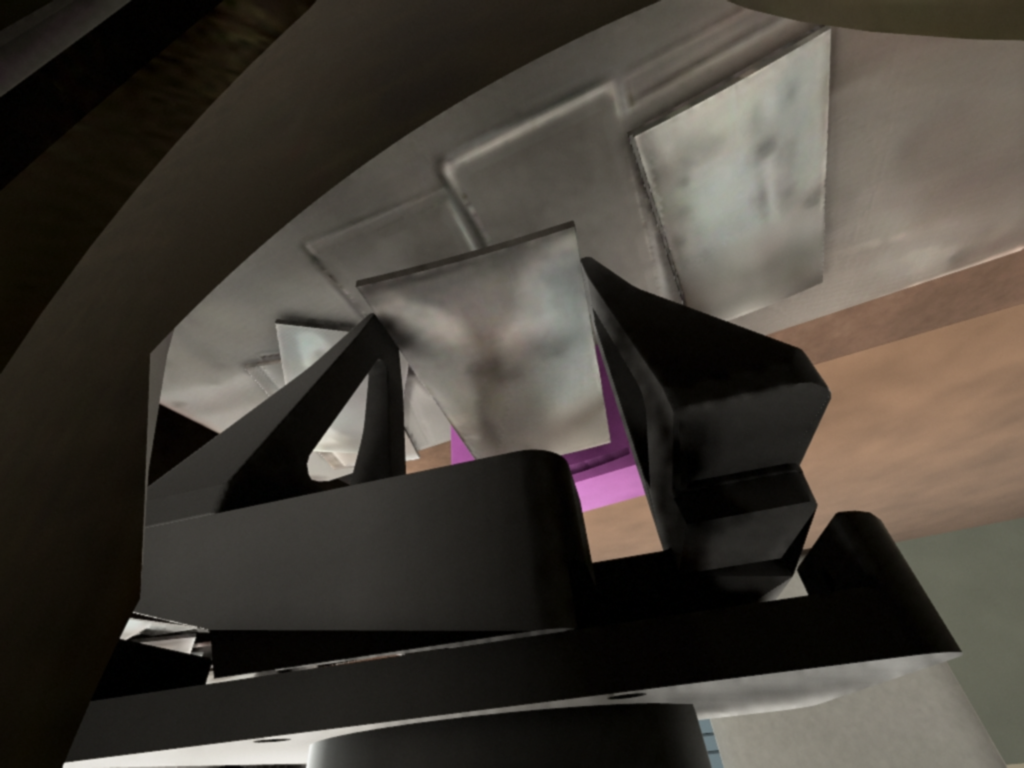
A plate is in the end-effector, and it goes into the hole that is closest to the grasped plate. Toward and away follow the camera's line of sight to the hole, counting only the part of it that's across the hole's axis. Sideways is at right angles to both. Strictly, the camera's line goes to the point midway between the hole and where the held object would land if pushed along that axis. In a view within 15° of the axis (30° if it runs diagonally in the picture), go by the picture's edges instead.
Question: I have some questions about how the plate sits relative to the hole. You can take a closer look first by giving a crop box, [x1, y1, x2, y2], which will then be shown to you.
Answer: [230, 140, 760, 670]
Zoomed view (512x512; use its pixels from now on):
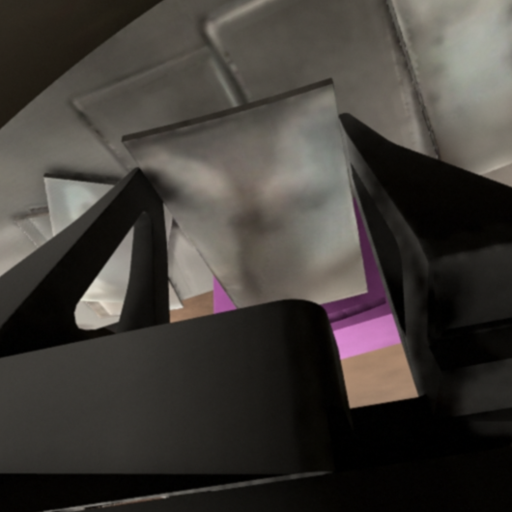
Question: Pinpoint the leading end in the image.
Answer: [303, 303]
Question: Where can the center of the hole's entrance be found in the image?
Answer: [325, 320]
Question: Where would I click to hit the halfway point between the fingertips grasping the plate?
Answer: [243, 156]
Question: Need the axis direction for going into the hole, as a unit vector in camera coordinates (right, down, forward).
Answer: [0.45, 0.50, 0.74]
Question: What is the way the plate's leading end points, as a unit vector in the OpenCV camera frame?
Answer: [0.25, 0.58, 0.78]
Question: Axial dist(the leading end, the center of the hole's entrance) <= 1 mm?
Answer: no
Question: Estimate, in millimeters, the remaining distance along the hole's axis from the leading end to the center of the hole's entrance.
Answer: 14.8 mm
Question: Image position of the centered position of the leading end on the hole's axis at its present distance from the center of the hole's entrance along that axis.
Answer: [313, 308]
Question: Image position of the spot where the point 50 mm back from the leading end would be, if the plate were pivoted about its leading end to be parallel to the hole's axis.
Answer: [252, 253]
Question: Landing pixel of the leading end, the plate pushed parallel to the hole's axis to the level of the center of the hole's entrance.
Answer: [315, 315]
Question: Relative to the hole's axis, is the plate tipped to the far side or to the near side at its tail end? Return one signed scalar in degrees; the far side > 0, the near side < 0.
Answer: -6.1
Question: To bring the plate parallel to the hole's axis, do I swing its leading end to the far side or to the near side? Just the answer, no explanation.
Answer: near side
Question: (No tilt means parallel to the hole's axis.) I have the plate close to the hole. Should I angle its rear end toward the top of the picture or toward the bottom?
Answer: Bottom
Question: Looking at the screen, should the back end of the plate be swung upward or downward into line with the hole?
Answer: downward
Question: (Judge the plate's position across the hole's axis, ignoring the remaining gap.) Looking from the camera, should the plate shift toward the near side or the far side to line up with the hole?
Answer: Near side
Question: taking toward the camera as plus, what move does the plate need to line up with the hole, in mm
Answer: +5.6 mm
